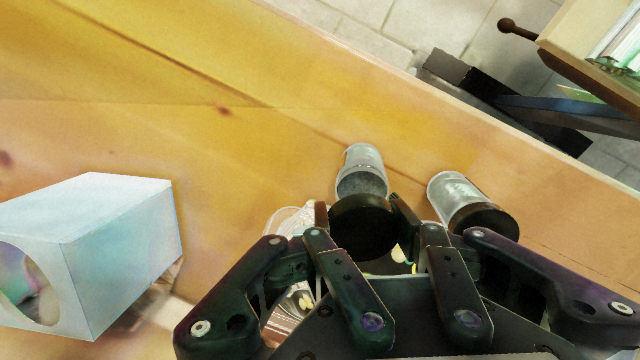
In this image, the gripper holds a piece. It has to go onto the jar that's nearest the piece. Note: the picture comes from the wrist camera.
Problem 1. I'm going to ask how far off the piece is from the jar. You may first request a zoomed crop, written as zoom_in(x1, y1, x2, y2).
zoom_in(280, 180, 420, 320)
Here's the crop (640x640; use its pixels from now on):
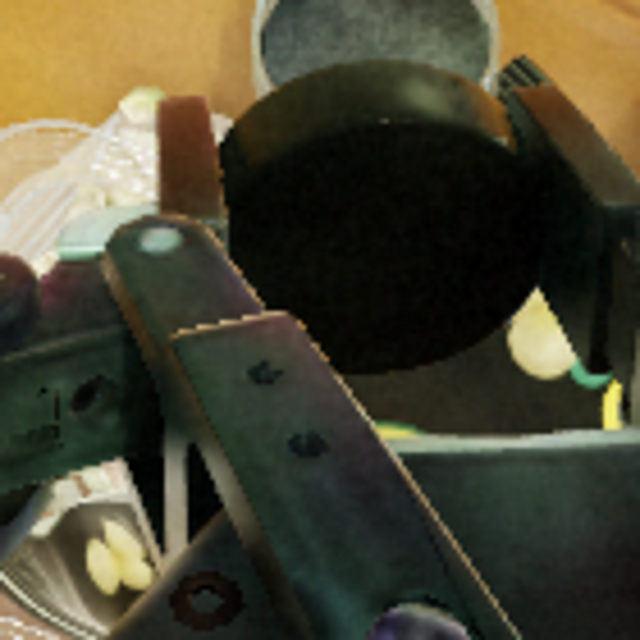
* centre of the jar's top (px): (374, 54)
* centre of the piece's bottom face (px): (365, 192)
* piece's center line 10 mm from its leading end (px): (377, 242)
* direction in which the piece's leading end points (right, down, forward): [-0.03, -0.52, 0.85]
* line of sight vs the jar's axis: 23°
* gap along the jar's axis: 40.8 mm
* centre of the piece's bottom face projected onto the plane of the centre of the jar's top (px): (365, 72)
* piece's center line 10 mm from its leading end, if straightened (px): (365, 230)
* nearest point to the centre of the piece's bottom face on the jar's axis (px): (375, 170)

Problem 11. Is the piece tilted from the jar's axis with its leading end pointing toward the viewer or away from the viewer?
toward

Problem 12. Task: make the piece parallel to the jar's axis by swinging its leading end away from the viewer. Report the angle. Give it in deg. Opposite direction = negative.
12

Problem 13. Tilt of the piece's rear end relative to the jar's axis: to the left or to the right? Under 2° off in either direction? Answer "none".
right

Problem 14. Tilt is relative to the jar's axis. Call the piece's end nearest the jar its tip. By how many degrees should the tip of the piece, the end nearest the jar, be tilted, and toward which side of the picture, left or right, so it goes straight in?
9° to the right

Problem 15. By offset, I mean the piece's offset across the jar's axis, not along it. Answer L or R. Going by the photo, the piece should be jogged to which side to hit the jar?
R

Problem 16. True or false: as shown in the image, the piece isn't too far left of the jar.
False

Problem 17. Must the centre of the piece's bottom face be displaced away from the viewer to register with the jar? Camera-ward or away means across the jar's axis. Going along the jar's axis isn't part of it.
no

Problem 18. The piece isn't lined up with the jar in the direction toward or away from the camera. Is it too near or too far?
Too far
